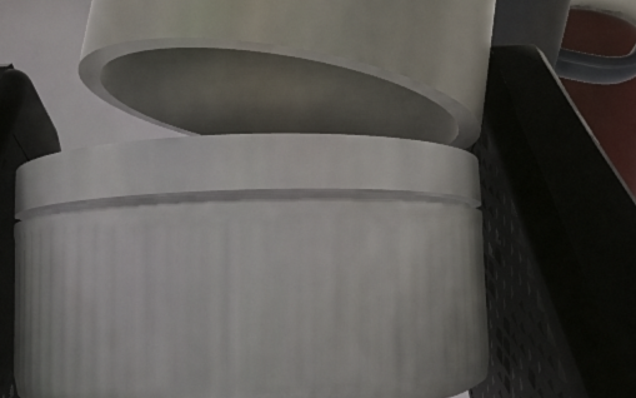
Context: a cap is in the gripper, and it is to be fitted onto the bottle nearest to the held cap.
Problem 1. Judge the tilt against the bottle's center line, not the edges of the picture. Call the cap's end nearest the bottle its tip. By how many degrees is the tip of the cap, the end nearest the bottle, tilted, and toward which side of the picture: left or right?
11° to the left

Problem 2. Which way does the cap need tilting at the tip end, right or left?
Right

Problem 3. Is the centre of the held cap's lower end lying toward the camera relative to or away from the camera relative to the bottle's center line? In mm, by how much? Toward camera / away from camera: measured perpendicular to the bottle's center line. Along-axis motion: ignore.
away, 3.9 mm

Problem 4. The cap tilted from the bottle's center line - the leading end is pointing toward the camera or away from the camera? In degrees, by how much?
toward, 2°

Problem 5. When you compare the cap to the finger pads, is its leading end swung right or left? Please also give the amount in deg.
0°

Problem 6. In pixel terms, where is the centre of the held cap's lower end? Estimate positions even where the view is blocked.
(250, 176)

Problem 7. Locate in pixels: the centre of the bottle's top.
(277, 113)

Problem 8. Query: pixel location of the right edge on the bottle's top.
(473, 145)

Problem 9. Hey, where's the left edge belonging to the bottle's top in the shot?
(79, 81)

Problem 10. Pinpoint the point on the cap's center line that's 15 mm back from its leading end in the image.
(254, 352)

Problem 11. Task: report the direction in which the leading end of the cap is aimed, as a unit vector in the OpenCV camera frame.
[-0.03, -0.98, 0.18]

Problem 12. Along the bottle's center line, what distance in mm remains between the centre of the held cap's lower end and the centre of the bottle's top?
5.0 mm

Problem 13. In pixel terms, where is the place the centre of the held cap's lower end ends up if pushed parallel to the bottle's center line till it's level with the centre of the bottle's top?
(259, 122)
